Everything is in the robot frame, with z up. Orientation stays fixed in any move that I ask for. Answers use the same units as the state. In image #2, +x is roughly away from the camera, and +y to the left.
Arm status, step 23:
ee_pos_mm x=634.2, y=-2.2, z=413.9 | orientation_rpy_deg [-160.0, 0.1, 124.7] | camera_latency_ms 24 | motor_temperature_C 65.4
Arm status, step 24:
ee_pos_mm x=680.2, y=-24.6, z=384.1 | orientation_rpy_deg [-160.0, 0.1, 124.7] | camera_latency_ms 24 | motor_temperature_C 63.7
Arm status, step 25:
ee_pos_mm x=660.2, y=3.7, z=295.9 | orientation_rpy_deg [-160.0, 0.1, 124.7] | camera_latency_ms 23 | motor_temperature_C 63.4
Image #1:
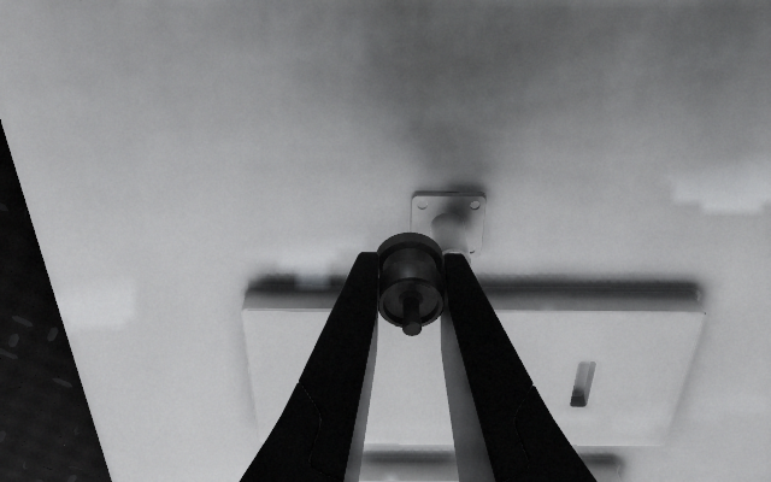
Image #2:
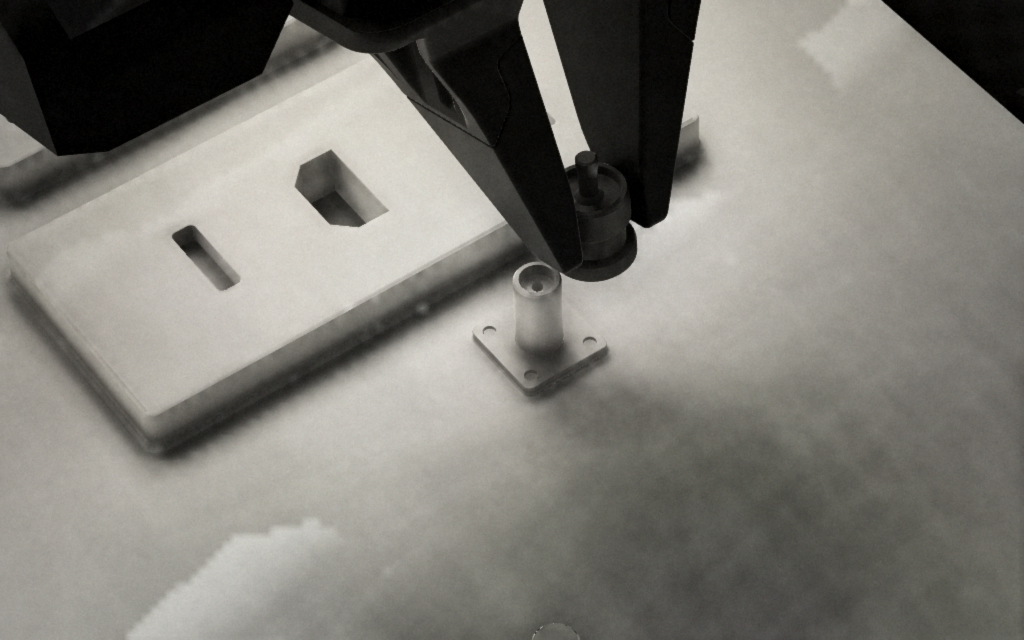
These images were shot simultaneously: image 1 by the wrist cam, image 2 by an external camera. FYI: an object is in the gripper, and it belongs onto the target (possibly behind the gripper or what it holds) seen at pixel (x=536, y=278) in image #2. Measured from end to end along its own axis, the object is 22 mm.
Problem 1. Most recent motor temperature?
63.4 C
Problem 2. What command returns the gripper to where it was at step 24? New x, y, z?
x=680.2, y=-24.6, z=384.1
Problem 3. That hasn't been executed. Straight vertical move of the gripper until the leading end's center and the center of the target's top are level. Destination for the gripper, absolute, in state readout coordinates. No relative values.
x=660.2, y=3.7, z=293.3
